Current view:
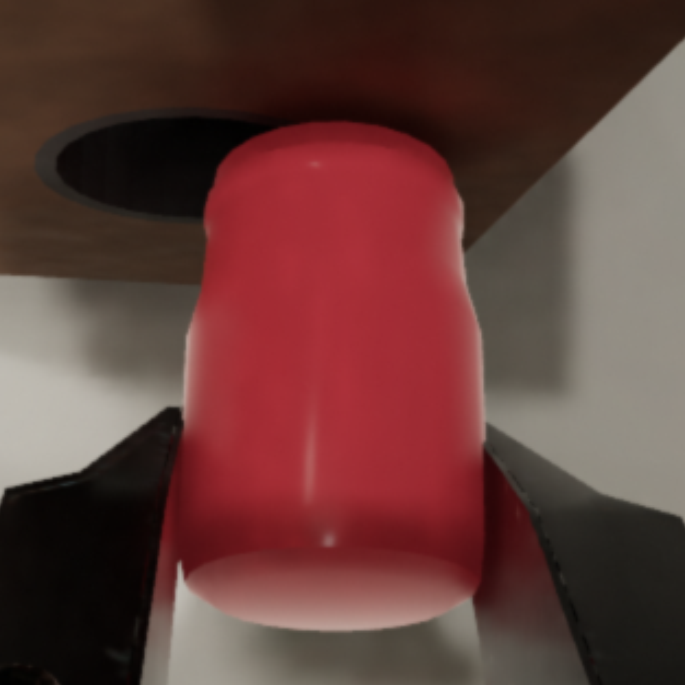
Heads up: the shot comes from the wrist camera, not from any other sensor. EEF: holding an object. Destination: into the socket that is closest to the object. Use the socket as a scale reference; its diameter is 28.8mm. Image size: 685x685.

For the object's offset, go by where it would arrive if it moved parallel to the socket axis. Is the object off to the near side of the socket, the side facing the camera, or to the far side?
near

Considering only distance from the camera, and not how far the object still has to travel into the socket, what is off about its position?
It is too close to the camera

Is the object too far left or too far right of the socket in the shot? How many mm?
Right, 14 mm

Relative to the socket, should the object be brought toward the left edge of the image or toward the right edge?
It should be brought toward the left edge.

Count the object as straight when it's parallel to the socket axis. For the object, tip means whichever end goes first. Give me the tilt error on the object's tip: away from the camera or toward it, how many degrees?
Away from the camera, 10°
